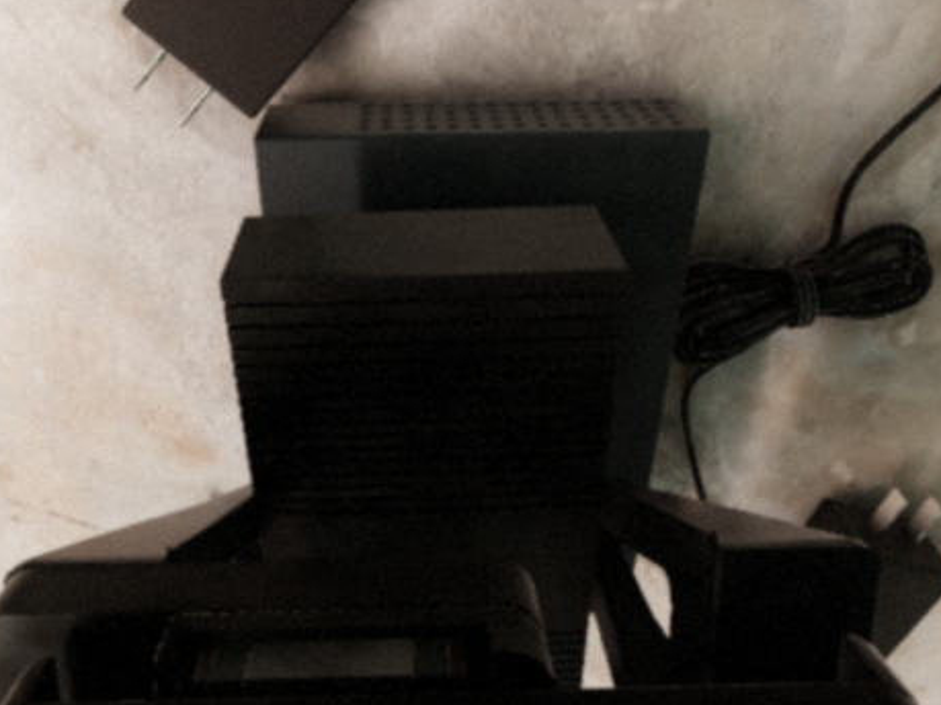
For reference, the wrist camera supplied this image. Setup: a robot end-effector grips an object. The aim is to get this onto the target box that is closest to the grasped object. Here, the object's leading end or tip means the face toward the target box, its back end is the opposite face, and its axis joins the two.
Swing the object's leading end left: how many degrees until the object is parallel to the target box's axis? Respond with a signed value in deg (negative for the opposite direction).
0

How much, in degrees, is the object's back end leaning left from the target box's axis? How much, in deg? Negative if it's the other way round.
0
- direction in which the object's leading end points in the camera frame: [-0.01, -0.46, 0.89]
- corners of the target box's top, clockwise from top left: (251, 137), (714, 131), (628, 616), (303, 620)

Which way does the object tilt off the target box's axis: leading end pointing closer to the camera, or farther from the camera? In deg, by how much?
farther, 1 degree

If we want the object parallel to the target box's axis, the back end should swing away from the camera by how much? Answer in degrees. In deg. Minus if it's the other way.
+1

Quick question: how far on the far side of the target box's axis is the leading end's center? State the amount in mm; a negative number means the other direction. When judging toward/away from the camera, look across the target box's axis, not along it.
-4.6

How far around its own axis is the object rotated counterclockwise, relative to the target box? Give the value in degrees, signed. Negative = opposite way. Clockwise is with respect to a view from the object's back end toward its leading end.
+1
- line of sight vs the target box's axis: 40 degrees
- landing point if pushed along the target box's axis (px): (423, 408)
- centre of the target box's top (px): (472, 418)
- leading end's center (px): (426, 484)

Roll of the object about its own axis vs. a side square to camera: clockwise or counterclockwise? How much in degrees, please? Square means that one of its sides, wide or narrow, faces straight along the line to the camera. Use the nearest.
clockwise, 1 degree
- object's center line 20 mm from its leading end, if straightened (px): (428, 553)
